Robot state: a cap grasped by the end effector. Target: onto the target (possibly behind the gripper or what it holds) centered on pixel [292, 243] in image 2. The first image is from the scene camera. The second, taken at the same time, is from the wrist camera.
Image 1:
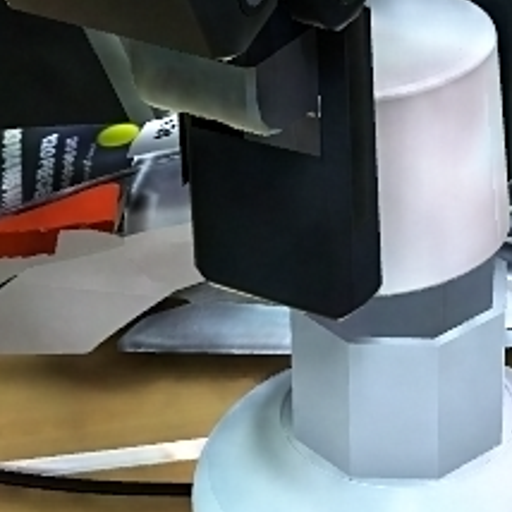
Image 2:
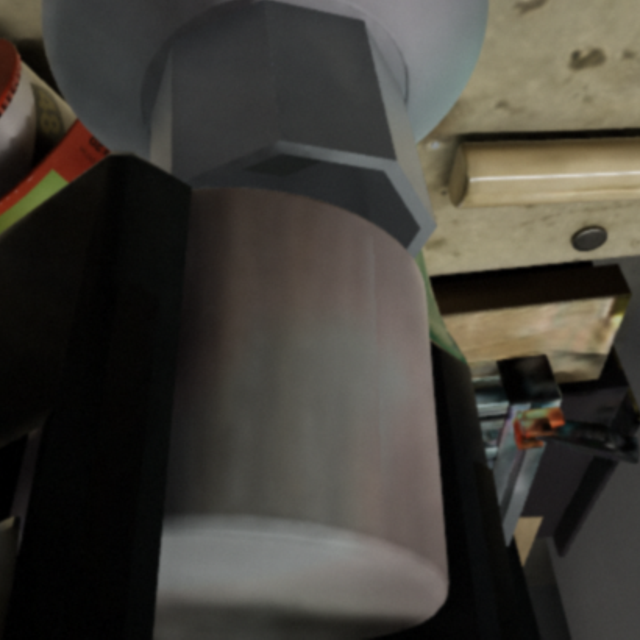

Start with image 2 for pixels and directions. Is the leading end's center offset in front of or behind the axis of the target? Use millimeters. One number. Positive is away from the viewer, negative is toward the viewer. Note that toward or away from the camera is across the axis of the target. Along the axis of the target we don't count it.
1.5

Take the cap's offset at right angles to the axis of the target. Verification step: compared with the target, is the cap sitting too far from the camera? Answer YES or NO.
YES

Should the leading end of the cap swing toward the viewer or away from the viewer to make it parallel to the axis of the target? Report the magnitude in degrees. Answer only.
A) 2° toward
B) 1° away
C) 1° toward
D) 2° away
D

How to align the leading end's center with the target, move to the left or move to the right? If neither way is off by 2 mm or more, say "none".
right

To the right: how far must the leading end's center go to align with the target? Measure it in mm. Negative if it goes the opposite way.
4.8

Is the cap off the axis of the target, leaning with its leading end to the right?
yes
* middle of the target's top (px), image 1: [399, 283]
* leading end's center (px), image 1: [374, 233]
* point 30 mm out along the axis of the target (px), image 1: [398, 64]
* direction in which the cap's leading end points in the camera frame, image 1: [0.08, 0.89, 0.46]
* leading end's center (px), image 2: [245, 297]
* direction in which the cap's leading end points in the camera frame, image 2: [0.04, -0.78, 0.63]
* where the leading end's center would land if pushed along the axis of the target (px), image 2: [242, 258]
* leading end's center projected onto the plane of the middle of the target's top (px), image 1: [375, 263]

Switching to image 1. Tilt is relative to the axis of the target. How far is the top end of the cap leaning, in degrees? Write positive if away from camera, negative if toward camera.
+6°
